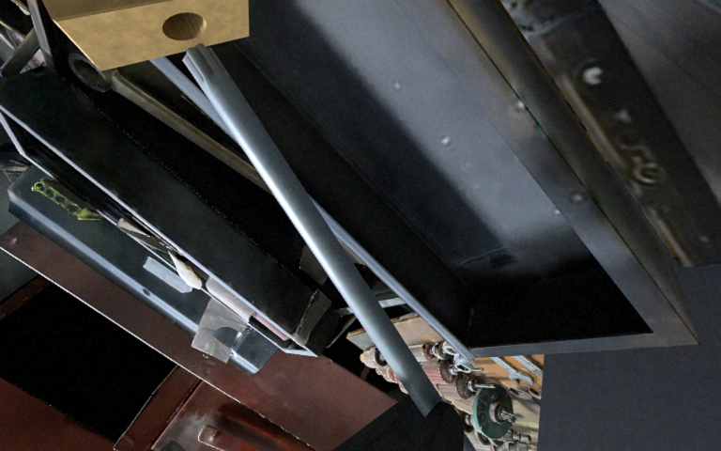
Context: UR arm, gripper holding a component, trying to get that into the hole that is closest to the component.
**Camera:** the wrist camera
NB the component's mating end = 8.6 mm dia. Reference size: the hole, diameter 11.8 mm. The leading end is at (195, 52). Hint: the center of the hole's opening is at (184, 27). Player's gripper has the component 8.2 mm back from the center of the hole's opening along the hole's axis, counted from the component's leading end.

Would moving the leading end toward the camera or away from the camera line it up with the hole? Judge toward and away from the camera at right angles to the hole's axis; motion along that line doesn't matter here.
Away
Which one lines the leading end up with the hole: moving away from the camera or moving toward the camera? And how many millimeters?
Away, 1.9 mm
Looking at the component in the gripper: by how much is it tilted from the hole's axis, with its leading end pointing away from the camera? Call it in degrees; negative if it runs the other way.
-1
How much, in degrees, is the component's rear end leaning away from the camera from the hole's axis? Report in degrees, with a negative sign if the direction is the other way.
1
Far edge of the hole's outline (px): (190, 39)
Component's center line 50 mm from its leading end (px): (297, 203)
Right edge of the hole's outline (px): (205, 21)
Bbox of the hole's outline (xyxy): [162, 12, 206, 40]
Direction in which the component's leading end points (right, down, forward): [-0.53, -0.83, -0.16]
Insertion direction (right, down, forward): [-0.40, -0.91, -0.11]
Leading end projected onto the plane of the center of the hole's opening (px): (182, 23)
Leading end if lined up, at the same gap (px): (198, 55)
